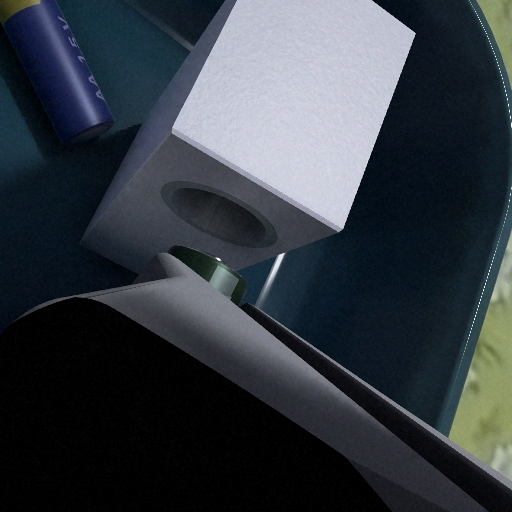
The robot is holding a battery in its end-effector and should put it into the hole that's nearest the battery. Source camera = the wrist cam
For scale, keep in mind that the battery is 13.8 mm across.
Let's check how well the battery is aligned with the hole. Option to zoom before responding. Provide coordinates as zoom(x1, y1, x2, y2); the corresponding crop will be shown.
zoom(170, 150, 360, 340)
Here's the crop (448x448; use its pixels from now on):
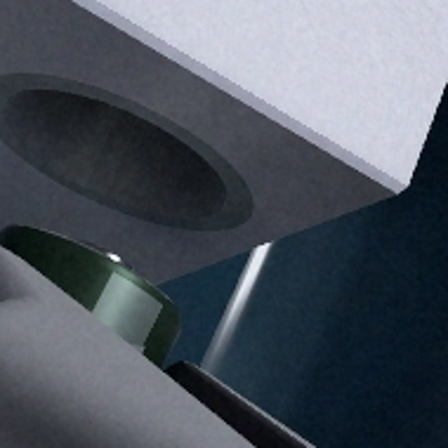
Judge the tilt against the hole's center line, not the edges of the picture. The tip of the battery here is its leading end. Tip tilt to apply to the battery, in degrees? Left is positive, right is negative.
+4°
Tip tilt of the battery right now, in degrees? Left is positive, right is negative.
-4°
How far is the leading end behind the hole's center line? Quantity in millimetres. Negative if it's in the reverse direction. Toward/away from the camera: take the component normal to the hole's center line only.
0
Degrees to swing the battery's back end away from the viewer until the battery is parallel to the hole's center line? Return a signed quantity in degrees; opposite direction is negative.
-4
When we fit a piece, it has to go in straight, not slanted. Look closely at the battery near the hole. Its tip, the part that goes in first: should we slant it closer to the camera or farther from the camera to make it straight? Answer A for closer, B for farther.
B
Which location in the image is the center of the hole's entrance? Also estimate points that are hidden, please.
(114, 157)
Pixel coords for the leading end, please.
(104, 254)
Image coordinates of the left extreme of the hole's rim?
(2, 106)
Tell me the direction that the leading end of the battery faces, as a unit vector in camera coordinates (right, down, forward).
[0.43, -0.86, 0.26]
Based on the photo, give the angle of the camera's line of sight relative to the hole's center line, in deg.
69
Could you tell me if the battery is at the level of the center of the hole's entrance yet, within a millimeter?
No
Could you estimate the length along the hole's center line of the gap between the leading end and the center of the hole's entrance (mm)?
7
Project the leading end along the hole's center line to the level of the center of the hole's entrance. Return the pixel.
(141, 171)
